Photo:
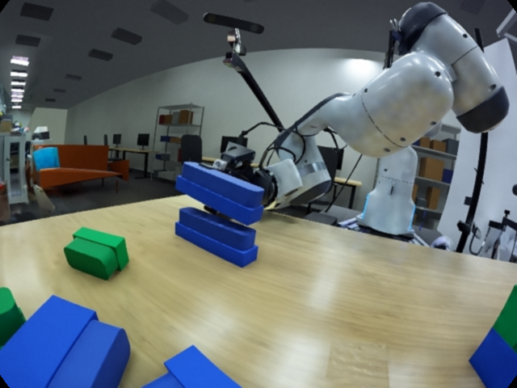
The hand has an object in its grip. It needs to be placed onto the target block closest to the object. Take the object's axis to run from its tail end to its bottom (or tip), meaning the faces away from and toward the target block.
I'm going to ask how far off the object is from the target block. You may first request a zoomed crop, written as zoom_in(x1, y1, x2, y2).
zoom_in(140, 150, 280, 290)
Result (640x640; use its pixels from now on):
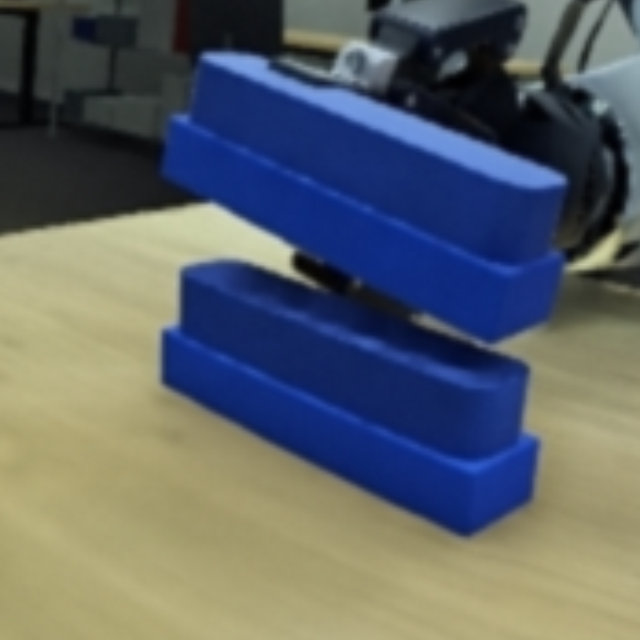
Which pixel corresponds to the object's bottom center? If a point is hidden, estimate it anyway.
x=338, y=243
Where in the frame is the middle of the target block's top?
x=336, y=314
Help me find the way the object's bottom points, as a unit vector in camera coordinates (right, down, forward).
[-0.26, 0.93, 0.25]
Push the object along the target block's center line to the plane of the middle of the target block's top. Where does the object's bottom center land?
x=332, y=306
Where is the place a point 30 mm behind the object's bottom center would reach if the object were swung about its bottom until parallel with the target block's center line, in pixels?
x=347, y=139
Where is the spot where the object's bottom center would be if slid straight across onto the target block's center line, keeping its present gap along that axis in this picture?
x=341, y=249
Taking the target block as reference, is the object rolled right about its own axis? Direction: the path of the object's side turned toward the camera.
Yes
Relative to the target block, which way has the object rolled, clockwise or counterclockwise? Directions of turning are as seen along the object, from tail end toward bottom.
Counterclockwise
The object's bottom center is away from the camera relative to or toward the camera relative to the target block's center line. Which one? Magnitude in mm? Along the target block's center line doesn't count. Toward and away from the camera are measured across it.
Hard to tell from this view: somewhere between 1 mm away and 16 mm away. A closer look or another angle would help.
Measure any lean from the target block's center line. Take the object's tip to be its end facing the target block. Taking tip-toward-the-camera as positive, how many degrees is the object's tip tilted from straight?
-5.8 degrees
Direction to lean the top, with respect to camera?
Away from the camera.
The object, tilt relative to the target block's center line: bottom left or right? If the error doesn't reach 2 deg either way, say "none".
Left
